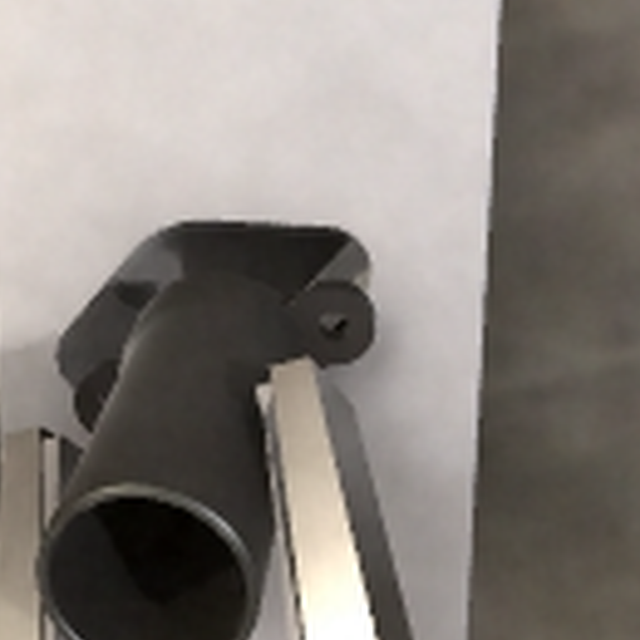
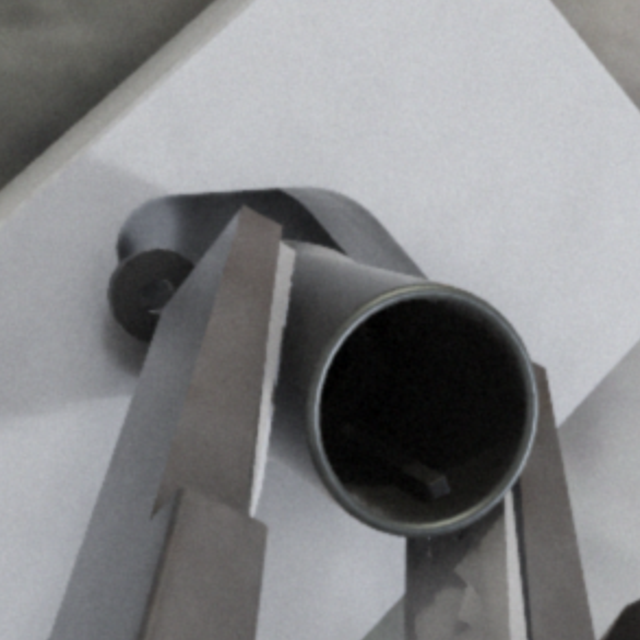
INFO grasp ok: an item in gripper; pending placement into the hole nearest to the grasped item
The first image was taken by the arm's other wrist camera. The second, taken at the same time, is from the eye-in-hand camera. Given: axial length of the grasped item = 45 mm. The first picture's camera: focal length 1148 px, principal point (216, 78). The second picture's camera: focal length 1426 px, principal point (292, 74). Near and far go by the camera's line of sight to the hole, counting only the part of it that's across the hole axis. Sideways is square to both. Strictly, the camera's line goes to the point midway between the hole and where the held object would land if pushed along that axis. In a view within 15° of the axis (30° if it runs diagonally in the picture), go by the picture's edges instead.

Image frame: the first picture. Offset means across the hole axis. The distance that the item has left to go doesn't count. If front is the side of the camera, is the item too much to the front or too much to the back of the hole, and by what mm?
Too much to the back, 4.5 mm.
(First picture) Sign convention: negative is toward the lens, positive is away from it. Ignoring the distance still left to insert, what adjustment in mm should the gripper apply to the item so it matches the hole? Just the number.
-4.5
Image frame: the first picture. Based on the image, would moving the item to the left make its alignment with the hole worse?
No
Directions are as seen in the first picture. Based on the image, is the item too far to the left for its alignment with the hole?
No
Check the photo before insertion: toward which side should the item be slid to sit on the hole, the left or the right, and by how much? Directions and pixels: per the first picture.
The left, 3.6 mm
